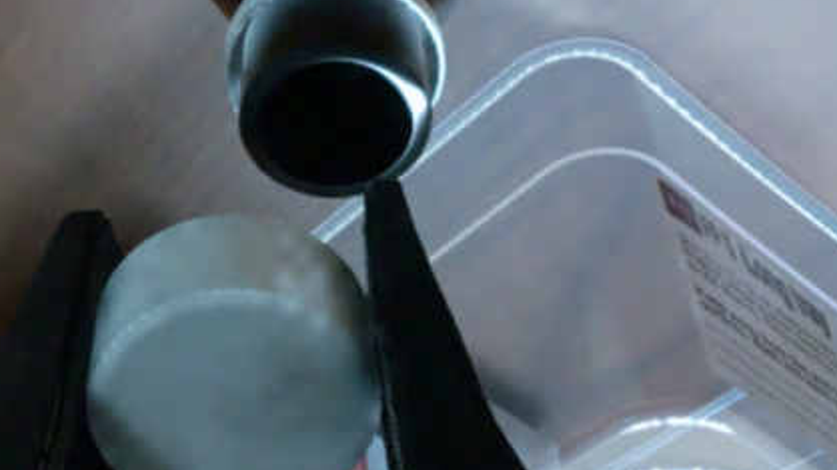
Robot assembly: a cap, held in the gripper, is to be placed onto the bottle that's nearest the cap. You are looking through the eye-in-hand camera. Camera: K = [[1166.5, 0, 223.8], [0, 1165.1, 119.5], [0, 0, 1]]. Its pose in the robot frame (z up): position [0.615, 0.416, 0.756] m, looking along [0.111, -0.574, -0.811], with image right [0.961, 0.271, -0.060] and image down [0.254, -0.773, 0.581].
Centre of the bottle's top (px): (334, 126)
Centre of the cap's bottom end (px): (233, 332)
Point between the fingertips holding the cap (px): (235, 218)
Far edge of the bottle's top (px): (330, 202)
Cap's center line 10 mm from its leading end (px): (233, 389)
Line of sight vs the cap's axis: 36°
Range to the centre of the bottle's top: 14.9 cm
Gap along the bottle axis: 29.1 mm
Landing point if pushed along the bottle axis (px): (245, 171)
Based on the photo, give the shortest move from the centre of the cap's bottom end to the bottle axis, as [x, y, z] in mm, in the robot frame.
[8.7, 10.6, 0.0]
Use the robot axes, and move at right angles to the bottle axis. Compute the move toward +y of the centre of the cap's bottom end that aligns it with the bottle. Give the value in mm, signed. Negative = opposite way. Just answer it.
10.6
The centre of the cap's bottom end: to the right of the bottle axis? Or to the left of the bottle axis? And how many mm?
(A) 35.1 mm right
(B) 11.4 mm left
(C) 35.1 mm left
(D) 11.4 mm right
B
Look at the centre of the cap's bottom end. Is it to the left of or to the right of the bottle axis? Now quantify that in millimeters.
Left, 11.4 mm
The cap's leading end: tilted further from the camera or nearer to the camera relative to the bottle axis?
Further
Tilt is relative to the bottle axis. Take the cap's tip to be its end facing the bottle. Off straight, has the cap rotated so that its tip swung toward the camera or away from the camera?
Away from the camera
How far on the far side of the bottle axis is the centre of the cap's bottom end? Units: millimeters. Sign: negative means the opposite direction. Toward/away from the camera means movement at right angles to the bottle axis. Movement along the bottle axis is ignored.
7.7
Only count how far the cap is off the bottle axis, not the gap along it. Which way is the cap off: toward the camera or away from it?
Away from the camera, 7.7 mm.
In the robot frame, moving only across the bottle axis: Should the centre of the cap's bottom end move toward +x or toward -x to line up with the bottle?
+x
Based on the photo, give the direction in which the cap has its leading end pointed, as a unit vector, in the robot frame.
[0.00, -0.19, -0.98]
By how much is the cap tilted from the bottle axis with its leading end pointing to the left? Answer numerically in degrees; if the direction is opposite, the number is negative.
3
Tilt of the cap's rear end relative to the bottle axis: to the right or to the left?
Right
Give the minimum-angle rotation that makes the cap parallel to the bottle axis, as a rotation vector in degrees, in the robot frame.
[11, 0, 0]
